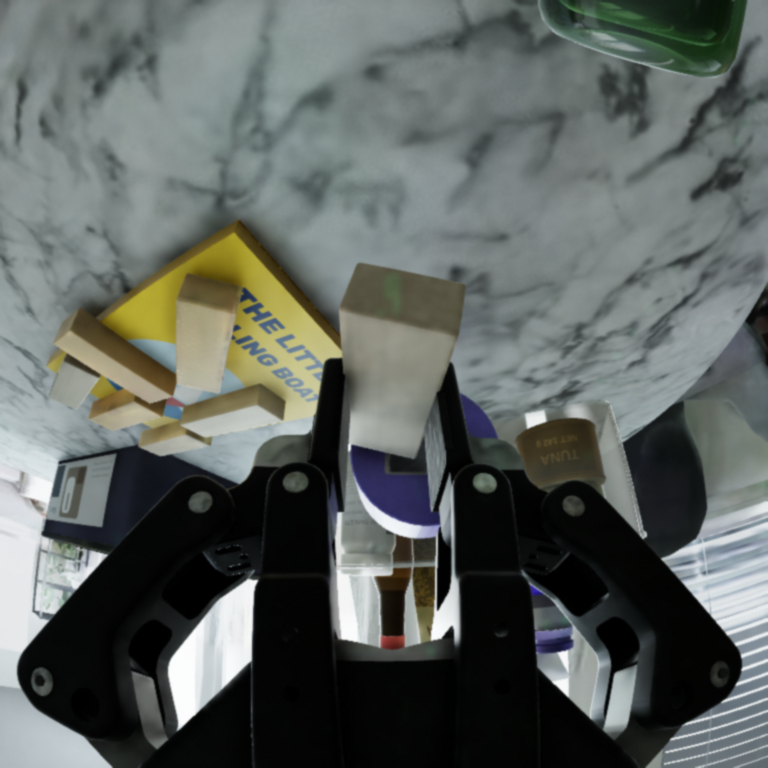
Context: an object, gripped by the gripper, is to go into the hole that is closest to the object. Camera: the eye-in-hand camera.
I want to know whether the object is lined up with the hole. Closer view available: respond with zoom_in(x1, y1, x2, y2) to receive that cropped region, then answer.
zoom_in(280, 260, 550, 530)
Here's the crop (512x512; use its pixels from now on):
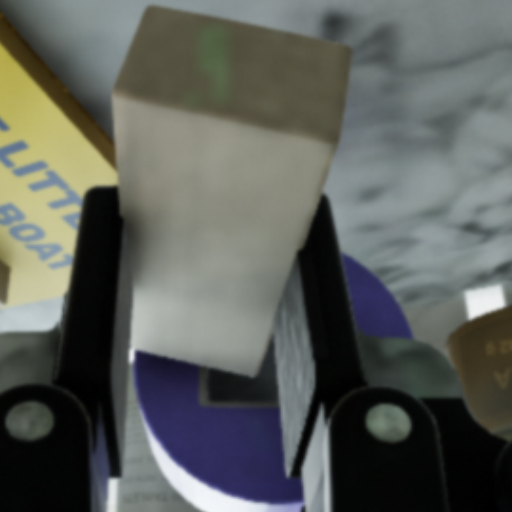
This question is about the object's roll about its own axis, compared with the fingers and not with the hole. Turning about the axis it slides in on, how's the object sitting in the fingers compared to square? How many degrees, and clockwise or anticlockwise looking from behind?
13 degrees clockwise
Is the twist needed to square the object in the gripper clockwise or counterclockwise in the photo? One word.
counterclockwise
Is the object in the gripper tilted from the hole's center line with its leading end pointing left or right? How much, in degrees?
3 degrees left
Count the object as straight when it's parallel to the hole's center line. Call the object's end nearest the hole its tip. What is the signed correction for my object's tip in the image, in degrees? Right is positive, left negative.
3°
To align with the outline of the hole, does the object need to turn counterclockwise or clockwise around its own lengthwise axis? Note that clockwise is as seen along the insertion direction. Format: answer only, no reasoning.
counterclockwise
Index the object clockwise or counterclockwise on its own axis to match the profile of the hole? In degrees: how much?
12 degrees counterclockwise
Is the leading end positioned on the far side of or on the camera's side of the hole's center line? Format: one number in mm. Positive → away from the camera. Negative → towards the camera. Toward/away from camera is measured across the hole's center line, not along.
4
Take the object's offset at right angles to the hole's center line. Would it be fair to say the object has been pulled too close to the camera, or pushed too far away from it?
pushed
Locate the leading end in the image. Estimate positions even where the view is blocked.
(201, 329)
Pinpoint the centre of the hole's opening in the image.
(278, 360)
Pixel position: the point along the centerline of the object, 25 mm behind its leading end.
(209, 271)
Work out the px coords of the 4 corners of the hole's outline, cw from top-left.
(208, 318), (345, 319), (349, 402), (206, 401)
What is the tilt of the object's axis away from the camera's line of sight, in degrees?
23
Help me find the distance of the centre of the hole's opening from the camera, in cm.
14.8 cm
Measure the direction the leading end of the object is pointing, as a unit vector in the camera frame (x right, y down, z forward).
[-0.05, 0.50, 0.87]
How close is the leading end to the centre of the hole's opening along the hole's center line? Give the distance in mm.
2 mm
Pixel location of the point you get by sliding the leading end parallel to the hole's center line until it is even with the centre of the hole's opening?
(201, 333)
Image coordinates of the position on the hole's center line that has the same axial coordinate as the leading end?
(278, 357)
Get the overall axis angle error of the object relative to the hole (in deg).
3
